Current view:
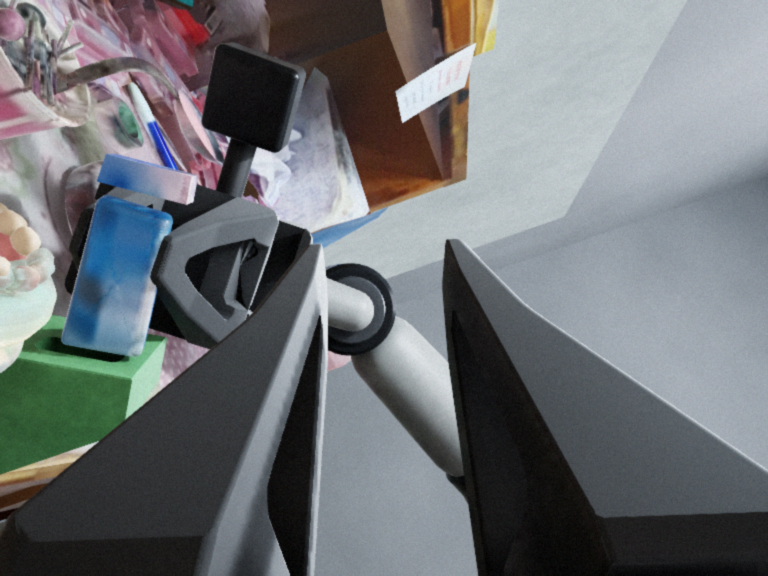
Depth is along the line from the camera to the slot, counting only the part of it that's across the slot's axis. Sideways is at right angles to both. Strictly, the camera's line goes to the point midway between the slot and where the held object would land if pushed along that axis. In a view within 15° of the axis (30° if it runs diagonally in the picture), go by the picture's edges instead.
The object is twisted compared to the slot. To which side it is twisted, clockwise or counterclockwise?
Counterclockwise
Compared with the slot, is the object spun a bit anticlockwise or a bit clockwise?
anticlockwise
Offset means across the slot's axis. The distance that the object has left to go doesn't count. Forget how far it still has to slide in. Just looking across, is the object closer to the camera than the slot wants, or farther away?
closer
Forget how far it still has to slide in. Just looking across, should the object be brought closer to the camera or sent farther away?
farther away
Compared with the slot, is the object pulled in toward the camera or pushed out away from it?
Pulled in
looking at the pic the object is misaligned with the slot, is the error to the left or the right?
to the right
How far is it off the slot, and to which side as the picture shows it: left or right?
6.2 mm to the right
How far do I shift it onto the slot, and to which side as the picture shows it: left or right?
6.2 mm to the left
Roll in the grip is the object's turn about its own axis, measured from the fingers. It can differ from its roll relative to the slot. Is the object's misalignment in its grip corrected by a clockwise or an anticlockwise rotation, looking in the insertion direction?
Clockwise
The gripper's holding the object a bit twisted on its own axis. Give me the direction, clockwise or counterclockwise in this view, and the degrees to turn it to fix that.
Clockwise, 13°
